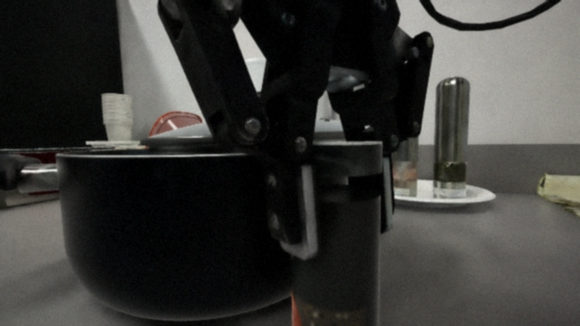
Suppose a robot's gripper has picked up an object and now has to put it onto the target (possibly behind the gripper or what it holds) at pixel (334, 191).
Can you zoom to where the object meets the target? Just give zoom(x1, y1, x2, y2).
zoom(240, 70, 420, 250)
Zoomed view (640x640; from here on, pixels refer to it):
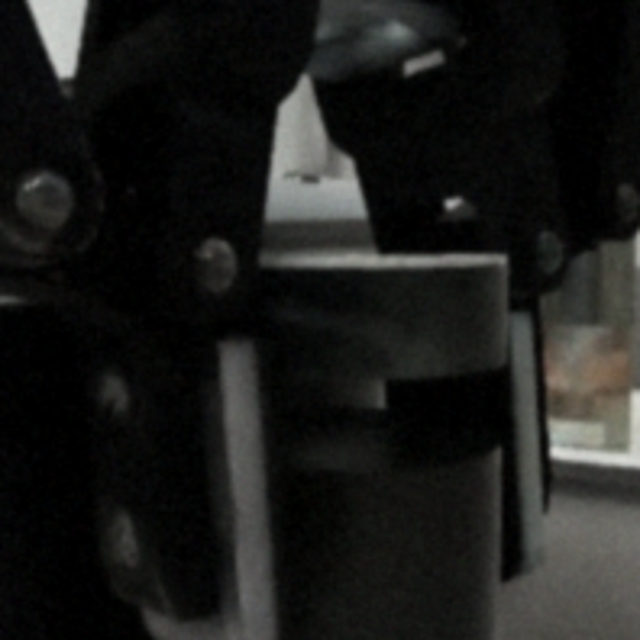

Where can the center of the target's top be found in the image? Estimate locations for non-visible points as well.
(336, 432)

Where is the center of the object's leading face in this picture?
(337, 357)

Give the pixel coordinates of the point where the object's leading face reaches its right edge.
(506, 358)

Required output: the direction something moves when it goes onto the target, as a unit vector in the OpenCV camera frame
[0.01, 1.00, 0.08]

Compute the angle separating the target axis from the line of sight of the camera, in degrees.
79°

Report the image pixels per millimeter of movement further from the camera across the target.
1.5

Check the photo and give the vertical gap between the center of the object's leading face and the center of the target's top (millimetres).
9.7 mm

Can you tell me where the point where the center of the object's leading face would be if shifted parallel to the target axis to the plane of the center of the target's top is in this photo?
(337, 432)

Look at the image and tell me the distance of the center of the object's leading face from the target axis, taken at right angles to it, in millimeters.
0.5 mm
